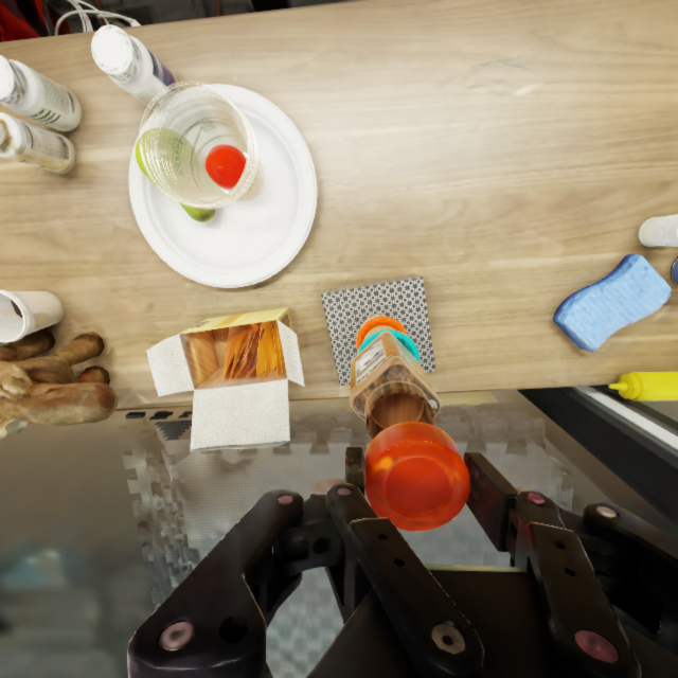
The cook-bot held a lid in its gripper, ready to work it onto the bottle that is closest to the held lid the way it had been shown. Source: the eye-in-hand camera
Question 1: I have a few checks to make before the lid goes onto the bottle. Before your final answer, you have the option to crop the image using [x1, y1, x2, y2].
[330, 360, 500, 530]
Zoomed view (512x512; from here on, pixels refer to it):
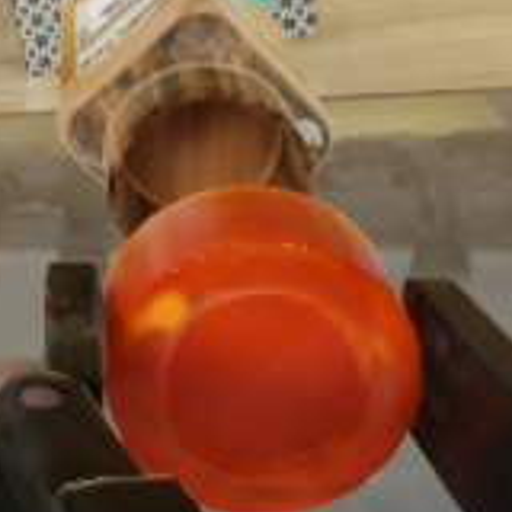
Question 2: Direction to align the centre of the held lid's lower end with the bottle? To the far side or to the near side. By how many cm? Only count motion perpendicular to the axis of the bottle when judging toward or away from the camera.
0.46 cm to the near side
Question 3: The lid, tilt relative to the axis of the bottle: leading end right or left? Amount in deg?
1° left
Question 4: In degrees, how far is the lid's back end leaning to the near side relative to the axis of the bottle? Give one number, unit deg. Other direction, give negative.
0
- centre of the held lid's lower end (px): (244, 320)
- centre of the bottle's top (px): (210, 187)
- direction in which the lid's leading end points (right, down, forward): [0.02, -0.23, 0.97]
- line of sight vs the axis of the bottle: 28°
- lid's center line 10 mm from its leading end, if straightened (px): (255, 361)
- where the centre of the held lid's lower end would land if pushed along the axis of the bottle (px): (215, 210)
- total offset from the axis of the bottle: 0.46 cm
